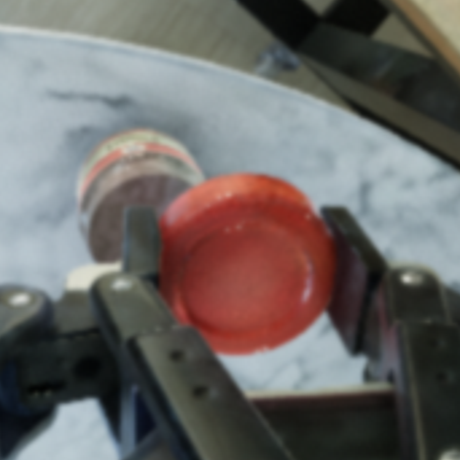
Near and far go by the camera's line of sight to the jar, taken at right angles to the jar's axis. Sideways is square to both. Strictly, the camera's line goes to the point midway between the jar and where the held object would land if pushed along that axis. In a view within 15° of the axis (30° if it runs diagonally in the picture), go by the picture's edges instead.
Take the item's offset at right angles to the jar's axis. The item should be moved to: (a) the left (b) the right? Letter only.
a
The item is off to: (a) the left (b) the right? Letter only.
b
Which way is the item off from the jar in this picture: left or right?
right
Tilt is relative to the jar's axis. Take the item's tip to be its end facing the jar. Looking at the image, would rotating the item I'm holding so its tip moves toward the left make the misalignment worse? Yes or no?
No
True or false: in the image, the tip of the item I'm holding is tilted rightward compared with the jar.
True
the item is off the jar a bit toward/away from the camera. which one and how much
toward, 6.0 mm
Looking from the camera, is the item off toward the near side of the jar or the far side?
Near side
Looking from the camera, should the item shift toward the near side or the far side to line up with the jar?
Far side
